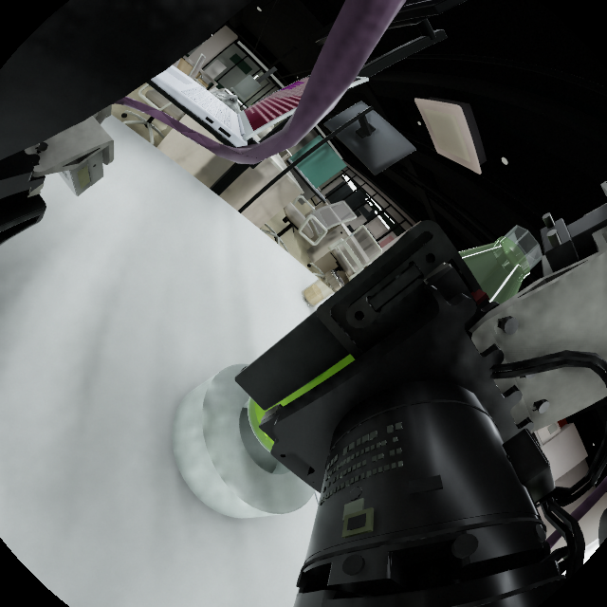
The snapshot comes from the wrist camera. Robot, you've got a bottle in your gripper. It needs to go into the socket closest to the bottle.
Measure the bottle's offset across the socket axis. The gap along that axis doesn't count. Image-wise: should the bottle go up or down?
Down
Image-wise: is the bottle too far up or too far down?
Too far up
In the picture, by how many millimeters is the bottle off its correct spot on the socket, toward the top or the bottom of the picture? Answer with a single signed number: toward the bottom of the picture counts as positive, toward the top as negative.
-6.7 mm
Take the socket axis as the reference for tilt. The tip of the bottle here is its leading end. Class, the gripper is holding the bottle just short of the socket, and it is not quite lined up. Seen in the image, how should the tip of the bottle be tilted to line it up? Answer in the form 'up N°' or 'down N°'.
up 3.3°
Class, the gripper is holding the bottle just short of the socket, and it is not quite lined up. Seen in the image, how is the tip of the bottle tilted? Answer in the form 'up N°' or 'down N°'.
down 3.3°
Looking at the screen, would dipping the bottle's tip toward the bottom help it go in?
No
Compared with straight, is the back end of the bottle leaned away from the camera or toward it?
Toward the camera
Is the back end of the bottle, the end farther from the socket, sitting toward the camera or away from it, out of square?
Toward the camera
